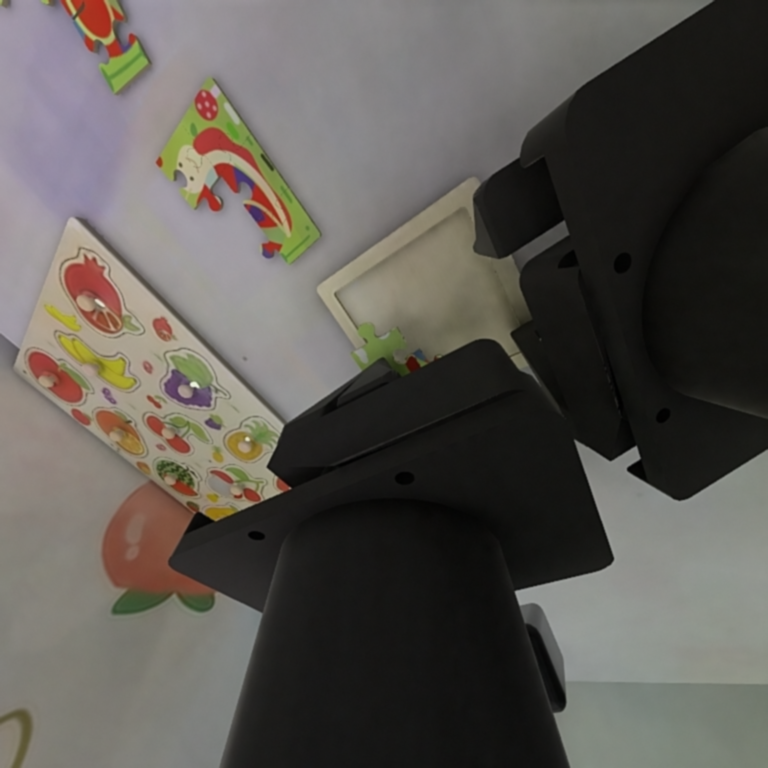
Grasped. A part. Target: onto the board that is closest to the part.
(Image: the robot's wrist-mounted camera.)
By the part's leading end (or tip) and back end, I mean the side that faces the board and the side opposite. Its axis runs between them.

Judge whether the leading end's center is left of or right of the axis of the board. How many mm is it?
Left, 14.0 mm
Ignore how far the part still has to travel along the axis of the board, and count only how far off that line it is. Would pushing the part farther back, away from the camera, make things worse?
Yes
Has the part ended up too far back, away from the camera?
Yes
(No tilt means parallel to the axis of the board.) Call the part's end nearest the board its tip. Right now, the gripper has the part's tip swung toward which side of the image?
Left
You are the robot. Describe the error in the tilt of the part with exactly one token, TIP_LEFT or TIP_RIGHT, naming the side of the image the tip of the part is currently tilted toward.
TIP_LEFT
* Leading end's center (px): [387, 361]
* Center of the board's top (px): [430, 318]
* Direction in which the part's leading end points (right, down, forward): [0.09, -0.49, 0.87]
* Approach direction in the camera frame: [0.21, -0.49, 0.85]
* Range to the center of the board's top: 18.9 cm
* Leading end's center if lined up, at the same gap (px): [424, 340]
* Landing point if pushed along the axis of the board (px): [398, 337]
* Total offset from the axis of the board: 23.6 mm
